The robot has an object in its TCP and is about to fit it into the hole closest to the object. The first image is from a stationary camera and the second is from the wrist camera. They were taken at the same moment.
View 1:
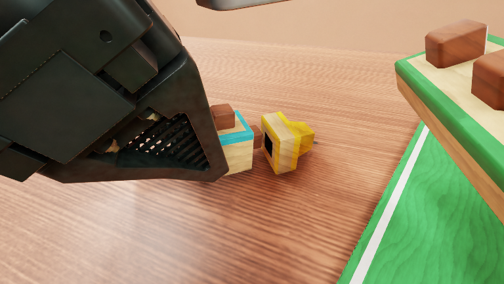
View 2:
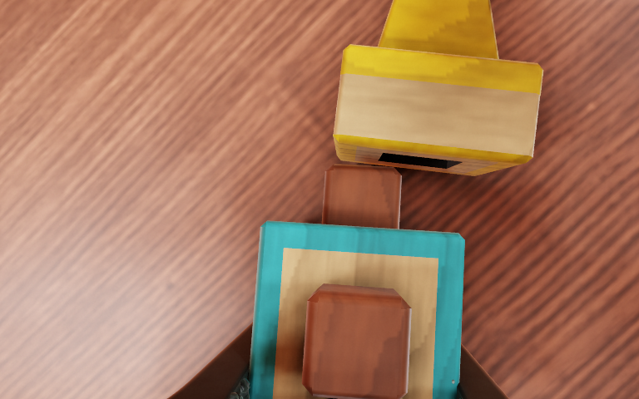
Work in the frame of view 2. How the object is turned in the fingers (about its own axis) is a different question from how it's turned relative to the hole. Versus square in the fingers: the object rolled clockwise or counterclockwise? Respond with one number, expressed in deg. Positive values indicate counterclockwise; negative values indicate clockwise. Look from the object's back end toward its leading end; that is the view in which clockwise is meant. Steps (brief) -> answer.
Across its leading end, its midline runs from (327, 168) to (399, 172)
Square in the fingers, that would run from (327, 168) to (399, 171)
So it's rolled about 1° clockwise
Answer: -1

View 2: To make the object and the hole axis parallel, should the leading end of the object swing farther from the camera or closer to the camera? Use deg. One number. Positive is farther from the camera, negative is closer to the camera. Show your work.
Leading end at (362, 170)
30 mm back along its center line: (353, 332)
If it were straight, that would be at (343, 328)
The difference has a component of 2.9 px closer to the camera
At about 1.41 px/mm, that's 2.9 / 1.41 = 2.1 mm
Its back end leans asin(2.1 / 30) = 4° that way, so its leading end points farther from the camera
Answer: -4

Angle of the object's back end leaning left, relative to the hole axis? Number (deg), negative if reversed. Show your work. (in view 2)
Leading end at (362, 170)
30 mm back along its center line: (353, 332)
If it were straight, that would be at (343, 328)
The difference has a component of 10.6 px right
At about 5.44 px/mm, that's 10.6 / 5.44 = 1.9 mm
Its back end leans asin(1.9 / 30) = 4° that way, so its leading end points left
Answer: -4

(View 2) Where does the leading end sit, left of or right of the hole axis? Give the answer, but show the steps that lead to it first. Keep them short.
Leading end at (362, 170), hole at (417, 161)
Gap along the axis ≈ 2.9 mm
Pushed straight in, it lands at (364, 154)
Its miss has a component of 52.9 px left
Scale that way ≈ 5.35 px/mm
Offset = 52.9 / 5.35 = 9.9 mm
Answer: Left

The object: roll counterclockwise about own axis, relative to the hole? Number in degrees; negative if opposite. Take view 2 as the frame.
1

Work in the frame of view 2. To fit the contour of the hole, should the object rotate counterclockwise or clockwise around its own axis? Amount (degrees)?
Clockwise, 1 degree
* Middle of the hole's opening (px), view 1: (268, 144)
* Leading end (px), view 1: (259, 136)
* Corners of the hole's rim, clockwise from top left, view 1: (264, 131), (272, 143), (271, 158), (264, 146)
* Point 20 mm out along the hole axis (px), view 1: (240, 151)
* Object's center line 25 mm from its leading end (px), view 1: (226, 142)
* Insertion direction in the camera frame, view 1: [0.95, -0.21, 0.23]
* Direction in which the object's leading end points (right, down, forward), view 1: [0.93, -0.19, 0.32]
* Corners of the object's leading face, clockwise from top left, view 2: (325, 161), (403, 166), (395, 177), (328, 173)
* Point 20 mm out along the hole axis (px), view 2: (404, 266)
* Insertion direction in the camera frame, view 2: [0.12, -0.99, 0.01]
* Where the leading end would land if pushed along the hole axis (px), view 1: (263, 135)

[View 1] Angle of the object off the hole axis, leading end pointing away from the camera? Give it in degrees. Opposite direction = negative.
5

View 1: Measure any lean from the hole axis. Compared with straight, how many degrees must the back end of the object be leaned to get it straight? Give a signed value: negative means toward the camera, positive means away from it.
+5°
